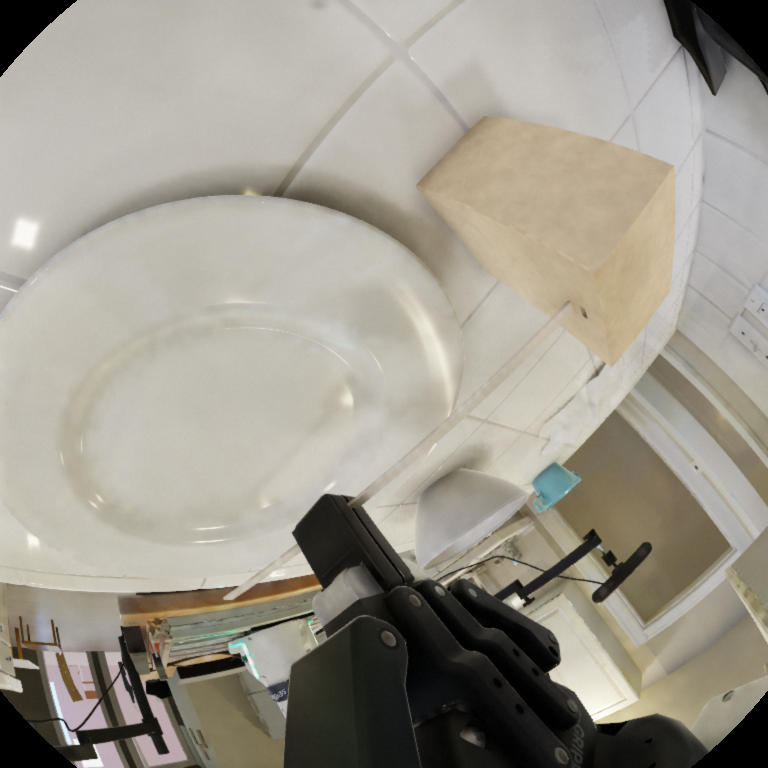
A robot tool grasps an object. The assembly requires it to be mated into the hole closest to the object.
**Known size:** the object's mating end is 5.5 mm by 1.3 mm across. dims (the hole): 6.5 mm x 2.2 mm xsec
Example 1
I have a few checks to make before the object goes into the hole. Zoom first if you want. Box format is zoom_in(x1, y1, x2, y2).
zoom_in(500, 250, 620, 370)
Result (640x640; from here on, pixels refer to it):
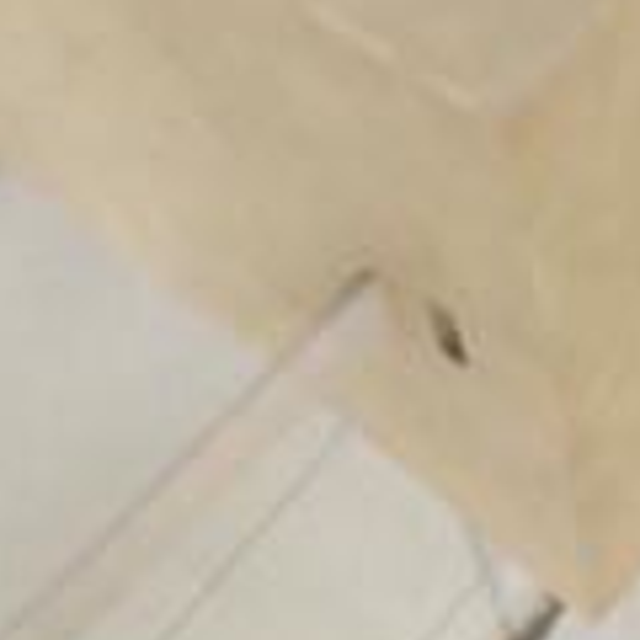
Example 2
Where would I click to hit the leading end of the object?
(377, 297)
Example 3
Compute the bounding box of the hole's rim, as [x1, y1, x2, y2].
[421, 292, 469, 371]
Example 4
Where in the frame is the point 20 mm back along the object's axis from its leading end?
(129, 548)
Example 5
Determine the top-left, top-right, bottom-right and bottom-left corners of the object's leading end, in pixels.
(362, 264), (379, 276), (391, 330), (375, 318)
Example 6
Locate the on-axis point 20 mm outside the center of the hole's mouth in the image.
(208, 606)
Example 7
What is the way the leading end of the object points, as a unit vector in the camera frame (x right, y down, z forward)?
[0.70, -0.68, -0.21]
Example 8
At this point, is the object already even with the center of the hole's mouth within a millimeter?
Yes
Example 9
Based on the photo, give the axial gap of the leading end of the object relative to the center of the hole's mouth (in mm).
0.8 mm
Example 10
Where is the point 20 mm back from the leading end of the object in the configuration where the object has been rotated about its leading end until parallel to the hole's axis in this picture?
(142, 566)
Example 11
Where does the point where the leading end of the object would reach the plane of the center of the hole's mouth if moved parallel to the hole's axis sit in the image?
(385, 287)
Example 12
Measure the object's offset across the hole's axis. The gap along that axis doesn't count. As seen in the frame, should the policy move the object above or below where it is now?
Below
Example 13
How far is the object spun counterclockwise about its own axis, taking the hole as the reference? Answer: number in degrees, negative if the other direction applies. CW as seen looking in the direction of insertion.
1.6
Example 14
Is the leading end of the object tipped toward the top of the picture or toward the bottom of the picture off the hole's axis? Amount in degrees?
Down, 3.2°
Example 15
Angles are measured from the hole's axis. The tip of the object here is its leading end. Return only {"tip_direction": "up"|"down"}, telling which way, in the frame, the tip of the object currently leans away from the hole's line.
{"tip_direction": "down"}
